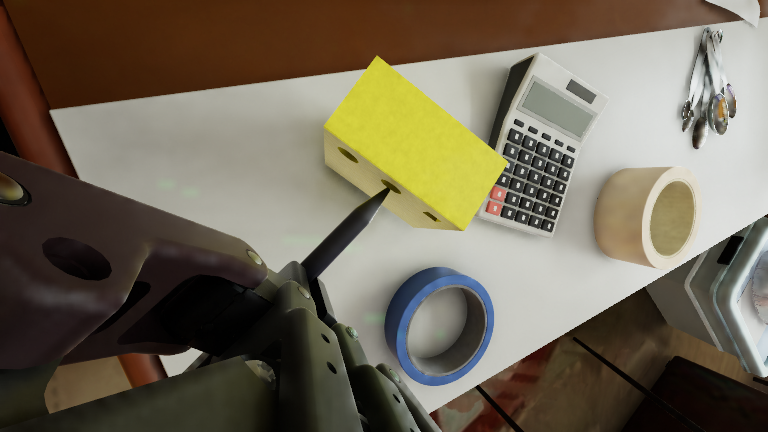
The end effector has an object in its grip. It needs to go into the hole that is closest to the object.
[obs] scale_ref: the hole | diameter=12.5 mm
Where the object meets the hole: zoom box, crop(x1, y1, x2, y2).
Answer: crop(310, 140, 420, 250)
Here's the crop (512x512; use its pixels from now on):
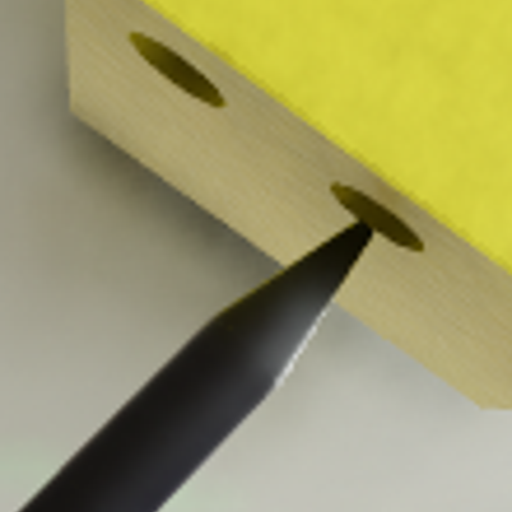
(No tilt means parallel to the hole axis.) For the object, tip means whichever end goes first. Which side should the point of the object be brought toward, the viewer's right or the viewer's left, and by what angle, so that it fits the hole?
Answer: The viewer's left, 9°
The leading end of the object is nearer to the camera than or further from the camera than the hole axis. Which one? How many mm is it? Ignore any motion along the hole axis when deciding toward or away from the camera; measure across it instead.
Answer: Can't tell exactly from this view: somewhere between 10.0 mm nearer and 1.0 mm further. A closer look or another angle would help.
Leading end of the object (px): x=365, y=227
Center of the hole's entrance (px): x=377, y=217
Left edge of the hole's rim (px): x=329, y=184
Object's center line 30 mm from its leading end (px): x=168, y=429
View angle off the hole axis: 77 degrees
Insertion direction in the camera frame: [0.56, -0.82, 0.12]
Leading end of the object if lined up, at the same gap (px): x=365, y=235
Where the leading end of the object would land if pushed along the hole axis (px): x=377, y=210
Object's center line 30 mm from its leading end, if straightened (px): x=202, y=461
